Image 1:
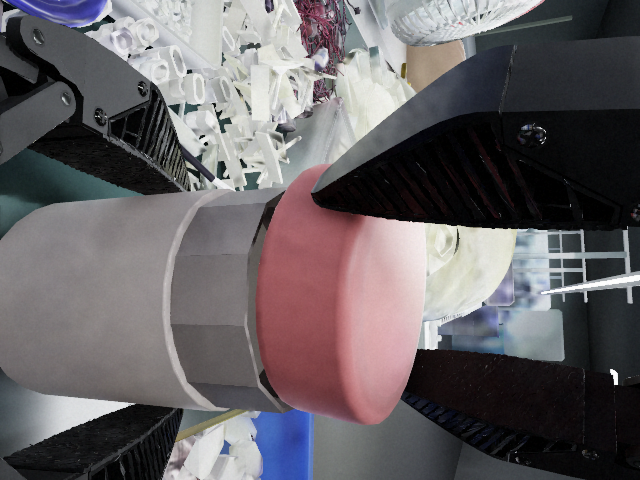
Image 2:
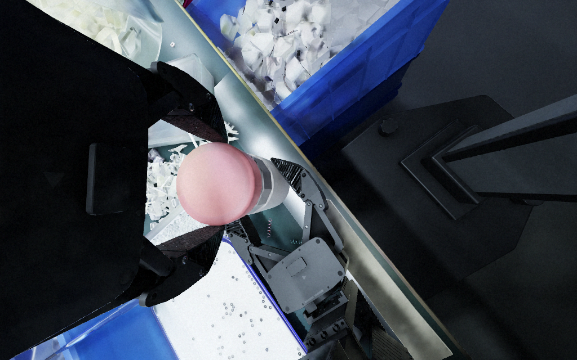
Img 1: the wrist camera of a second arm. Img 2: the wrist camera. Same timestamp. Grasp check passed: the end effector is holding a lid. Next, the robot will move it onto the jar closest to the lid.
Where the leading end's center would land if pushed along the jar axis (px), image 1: (302, 284)
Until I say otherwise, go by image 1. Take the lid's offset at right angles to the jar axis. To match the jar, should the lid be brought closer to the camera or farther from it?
Closer
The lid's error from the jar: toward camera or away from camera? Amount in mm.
Away from camera, 3.0 mm.
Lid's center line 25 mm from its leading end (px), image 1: (393, 292)
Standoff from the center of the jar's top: 6.5 mm
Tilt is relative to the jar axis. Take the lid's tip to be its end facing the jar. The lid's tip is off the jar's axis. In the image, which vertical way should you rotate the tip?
Down
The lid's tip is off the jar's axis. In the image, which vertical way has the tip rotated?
Up
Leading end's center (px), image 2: (226, 183)
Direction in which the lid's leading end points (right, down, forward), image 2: [0.13, 0.03, 0.99]
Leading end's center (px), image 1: (320, 284)
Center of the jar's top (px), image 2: (233, 183)
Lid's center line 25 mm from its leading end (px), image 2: (213, 183)
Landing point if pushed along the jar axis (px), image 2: (229, 183)
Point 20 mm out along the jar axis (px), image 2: (222, 183)
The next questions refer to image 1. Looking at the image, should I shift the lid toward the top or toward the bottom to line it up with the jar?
Shift it toward the bottom of the image.
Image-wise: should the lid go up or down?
Down
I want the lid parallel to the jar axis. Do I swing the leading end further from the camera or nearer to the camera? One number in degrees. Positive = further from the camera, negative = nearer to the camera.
-5
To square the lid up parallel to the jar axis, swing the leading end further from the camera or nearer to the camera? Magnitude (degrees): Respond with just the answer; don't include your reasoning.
Nearer, 5°
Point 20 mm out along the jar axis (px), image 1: (357, 297)
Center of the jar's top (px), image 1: (299, 297)
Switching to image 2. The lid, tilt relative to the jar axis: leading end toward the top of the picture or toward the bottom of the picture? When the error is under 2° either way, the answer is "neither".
neither
